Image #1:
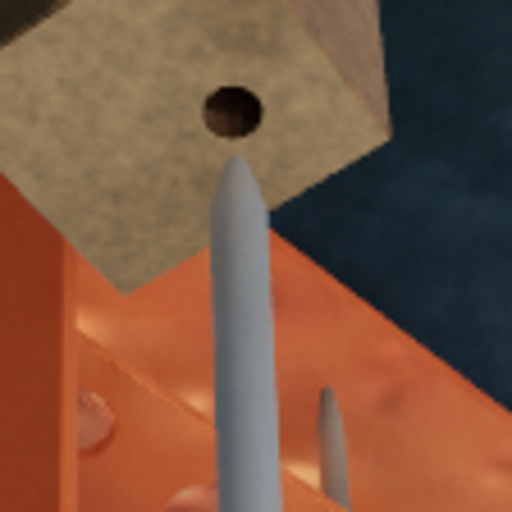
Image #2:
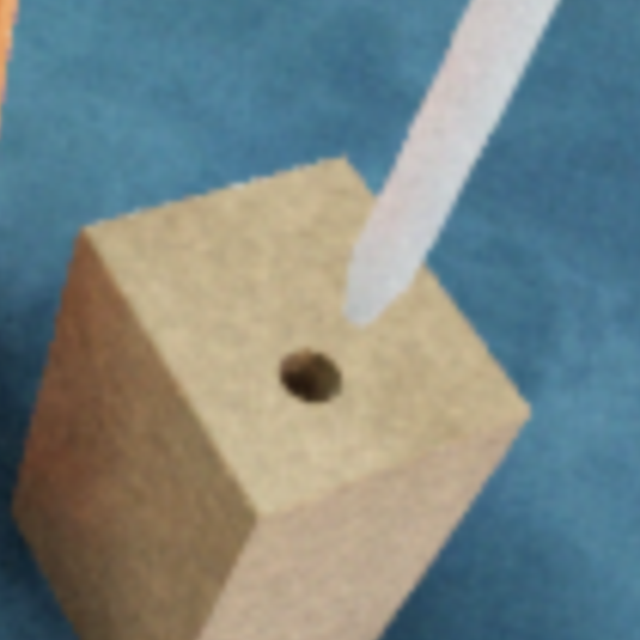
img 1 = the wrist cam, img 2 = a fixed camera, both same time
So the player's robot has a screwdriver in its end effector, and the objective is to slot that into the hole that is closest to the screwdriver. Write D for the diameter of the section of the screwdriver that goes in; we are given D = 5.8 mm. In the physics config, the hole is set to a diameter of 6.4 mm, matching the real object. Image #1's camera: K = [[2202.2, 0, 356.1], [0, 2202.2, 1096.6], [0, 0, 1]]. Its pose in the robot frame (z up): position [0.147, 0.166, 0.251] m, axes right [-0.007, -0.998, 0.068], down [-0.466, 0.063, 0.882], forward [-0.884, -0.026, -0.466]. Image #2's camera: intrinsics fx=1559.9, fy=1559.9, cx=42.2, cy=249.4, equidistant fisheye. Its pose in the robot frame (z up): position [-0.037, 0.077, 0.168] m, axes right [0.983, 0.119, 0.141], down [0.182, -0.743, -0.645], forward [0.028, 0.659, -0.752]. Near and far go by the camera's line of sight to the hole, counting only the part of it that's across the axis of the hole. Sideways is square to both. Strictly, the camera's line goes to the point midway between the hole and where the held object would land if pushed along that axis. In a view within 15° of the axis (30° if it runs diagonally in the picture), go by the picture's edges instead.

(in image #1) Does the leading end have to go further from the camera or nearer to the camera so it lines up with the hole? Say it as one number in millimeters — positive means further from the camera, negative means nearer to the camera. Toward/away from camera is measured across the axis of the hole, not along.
+1.5
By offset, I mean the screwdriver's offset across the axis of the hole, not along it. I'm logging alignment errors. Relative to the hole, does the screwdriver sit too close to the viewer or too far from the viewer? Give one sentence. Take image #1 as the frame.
It sits too close to the viewer.
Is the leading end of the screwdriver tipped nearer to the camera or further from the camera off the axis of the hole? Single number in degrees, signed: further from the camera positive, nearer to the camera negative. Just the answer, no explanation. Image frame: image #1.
+2
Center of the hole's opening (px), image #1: (232, 112)
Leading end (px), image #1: (236, 167)
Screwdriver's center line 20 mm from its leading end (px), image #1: (241, 304)
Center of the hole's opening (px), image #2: (310, 376)
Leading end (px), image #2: (357, 314)
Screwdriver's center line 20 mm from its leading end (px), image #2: (435, 160)
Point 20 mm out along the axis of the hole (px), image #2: (373, 238)
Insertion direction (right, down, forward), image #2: [-0.14, 0.64, 0.75]
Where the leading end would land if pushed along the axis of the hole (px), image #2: (326, 379)
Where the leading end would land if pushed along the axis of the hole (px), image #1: (232, 99)
